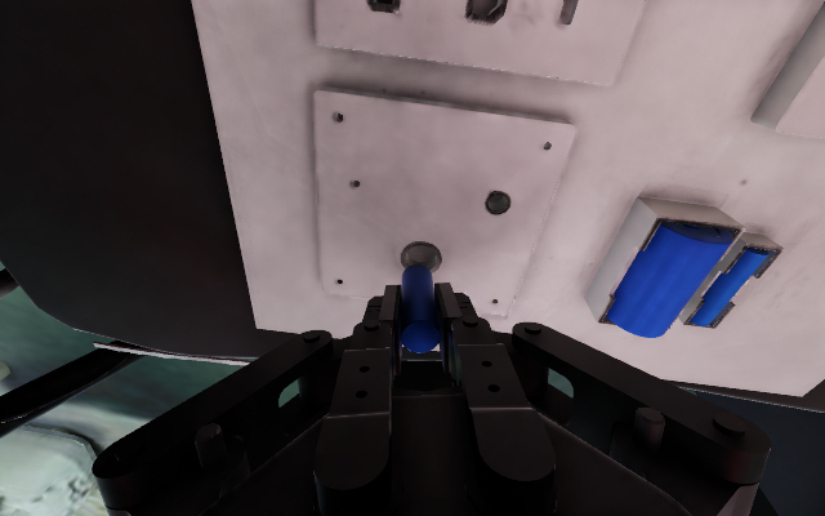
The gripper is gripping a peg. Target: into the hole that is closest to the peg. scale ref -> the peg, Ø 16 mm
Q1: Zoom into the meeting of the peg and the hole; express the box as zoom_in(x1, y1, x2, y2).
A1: zoom_in(340, 210, 500, 370)
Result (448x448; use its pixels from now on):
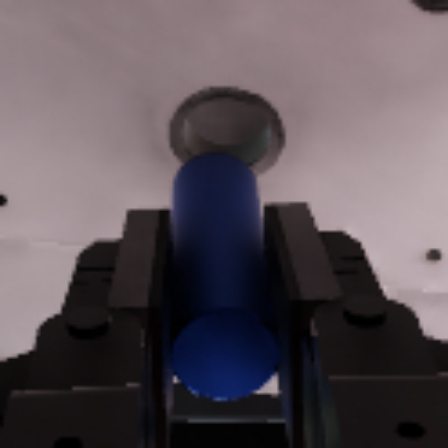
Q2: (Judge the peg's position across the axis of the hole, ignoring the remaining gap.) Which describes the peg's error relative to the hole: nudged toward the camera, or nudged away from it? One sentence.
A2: It's nudged away from the camera.
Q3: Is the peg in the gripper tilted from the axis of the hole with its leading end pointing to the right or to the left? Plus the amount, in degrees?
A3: Left, 4°
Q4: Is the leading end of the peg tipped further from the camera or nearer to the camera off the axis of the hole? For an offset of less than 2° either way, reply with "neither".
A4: Further
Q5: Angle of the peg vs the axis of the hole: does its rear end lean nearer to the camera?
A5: Yes
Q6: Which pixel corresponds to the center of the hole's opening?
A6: x=226, y=135
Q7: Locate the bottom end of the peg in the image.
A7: x=214, y=189
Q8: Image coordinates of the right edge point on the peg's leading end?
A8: x=257, y=191
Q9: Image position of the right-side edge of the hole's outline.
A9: x=271, y=139
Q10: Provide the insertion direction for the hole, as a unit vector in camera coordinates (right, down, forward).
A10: [0.06, -0.57, 0.82]
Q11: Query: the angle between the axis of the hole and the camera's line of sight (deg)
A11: 35°
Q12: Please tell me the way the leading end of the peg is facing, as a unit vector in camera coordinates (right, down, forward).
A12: [-0.02, -0.42, 0.91]
